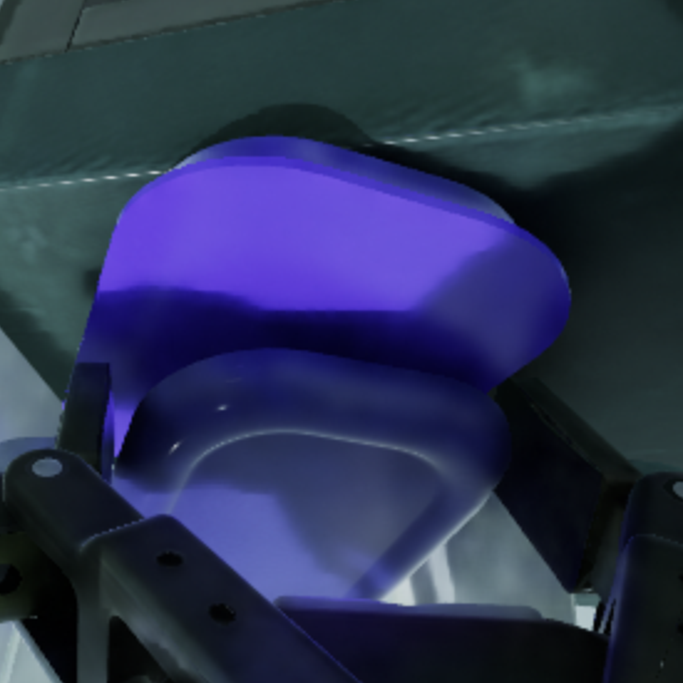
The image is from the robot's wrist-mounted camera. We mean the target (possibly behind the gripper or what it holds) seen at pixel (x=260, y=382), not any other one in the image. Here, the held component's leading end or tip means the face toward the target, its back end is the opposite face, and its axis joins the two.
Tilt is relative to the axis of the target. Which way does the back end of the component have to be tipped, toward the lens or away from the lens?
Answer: Away from the lens
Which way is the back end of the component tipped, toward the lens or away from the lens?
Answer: Toward the lens
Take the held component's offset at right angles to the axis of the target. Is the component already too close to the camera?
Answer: No
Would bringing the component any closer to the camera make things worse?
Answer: No
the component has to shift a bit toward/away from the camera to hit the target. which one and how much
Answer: toward, 33.1 mm
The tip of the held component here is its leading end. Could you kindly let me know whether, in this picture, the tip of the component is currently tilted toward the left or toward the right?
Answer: The tip is tilted toward the left.
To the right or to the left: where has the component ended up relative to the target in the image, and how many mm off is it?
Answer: To the right, 3.5 mm
